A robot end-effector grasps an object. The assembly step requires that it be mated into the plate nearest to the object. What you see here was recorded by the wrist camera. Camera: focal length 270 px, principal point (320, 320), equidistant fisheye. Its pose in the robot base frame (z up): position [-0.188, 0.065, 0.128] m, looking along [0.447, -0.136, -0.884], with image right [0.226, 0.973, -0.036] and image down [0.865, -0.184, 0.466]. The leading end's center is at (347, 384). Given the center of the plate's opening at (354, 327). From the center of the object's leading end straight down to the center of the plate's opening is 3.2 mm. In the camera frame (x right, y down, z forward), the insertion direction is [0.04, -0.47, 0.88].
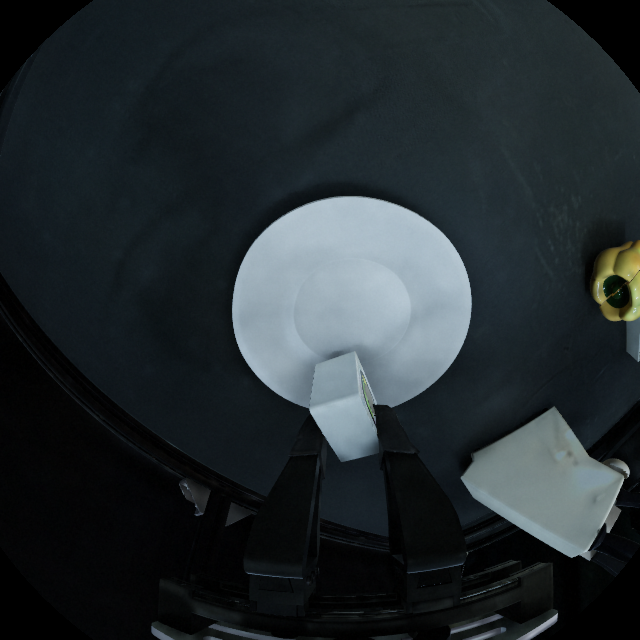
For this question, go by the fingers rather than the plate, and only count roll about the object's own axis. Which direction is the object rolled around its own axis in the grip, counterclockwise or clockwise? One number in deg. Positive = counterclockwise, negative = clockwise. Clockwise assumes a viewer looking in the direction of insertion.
18
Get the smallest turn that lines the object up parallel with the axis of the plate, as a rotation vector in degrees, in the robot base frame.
[0, 6, 0]
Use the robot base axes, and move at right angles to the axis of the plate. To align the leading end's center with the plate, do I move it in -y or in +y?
+y
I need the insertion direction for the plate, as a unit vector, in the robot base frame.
[0.00, 0.00, -1.00]
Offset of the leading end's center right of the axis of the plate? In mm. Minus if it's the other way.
-6.2
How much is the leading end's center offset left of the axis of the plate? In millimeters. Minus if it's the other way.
6.2
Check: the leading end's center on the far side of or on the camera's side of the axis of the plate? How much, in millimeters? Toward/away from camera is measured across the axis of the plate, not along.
far side, 32.5 mm
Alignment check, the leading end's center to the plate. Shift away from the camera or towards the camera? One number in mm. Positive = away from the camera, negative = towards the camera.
-32.5
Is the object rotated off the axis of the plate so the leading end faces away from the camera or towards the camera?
away
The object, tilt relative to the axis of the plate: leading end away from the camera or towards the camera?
away
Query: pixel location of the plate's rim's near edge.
(339, 201)
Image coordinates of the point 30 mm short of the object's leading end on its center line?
(349, 422)
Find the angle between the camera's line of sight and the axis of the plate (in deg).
30 degrees
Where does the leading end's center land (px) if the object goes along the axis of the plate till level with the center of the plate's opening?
(347, 380)
